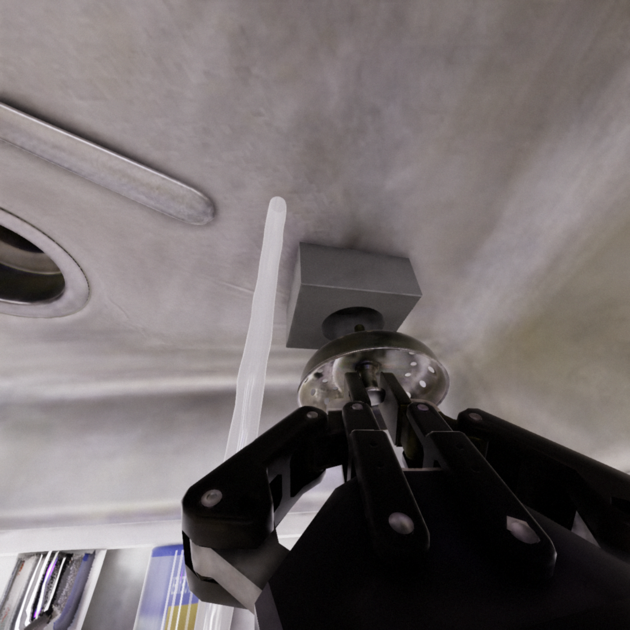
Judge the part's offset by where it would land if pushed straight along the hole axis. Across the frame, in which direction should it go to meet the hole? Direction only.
left
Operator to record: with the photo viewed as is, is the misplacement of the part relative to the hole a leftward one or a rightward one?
Rightward
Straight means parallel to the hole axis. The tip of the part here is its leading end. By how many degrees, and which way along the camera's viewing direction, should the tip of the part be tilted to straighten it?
10° toward the camera
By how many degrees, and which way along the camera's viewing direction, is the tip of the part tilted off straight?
10° away from the camera
